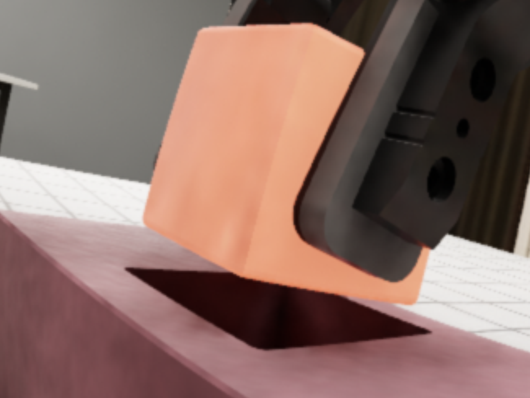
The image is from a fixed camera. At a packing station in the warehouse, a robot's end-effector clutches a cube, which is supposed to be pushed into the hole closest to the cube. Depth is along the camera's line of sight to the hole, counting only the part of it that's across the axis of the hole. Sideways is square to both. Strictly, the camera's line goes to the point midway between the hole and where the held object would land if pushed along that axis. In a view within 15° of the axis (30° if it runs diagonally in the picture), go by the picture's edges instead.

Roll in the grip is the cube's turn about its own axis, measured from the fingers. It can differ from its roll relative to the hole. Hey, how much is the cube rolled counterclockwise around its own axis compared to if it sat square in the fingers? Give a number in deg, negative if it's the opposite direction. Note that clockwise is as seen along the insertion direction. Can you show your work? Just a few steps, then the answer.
Across its lower end, its midline runs from [180, 247] to [351, 282]
Square in the fingers, that would run from [186, 250] to [344, 280]
So it's rolled about 6° clockwise
=> -6

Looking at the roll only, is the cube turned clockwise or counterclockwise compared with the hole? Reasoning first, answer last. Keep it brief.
Across its lower end, its midline runs from [180, 247] to [351, 282]
Matched to the hole, that would run from [187, 250] to [344, 279]
So it's rolled about 7° clockwise
=> Clockwise

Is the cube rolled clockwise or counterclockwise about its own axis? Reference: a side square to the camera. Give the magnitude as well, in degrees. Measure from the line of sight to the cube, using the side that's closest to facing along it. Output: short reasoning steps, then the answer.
Across its lower end, its midline runs from [180, 247] to [351, 282]
Square to the camera, that would run from [171, 236] to [376, 295]
So it's rolled about 36° counterclockwise
=> 36° counterclockwise

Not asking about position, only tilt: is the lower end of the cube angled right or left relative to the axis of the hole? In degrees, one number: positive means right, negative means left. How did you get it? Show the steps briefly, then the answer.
Lower end at [273, 267]
30 mm back along its center line: [321, 92]
If it were straight, that would be at [309, 87]
The difference has a component of 13.1 px right
At about 5.97 px/mm, that's 13.1 / 5.97 = 2.2 mm
Its upper end leans asin(2.2 / 30) = 4° that way, so its lower end points left
=> -4

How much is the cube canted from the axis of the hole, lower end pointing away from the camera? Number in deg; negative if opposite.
-5
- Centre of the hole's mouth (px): [276, 303]
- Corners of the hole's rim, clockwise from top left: [120, 266], [287, 273], [436, 332], [259, 350]
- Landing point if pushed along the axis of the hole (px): [267, 303]
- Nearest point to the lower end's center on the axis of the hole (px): [282, 268]
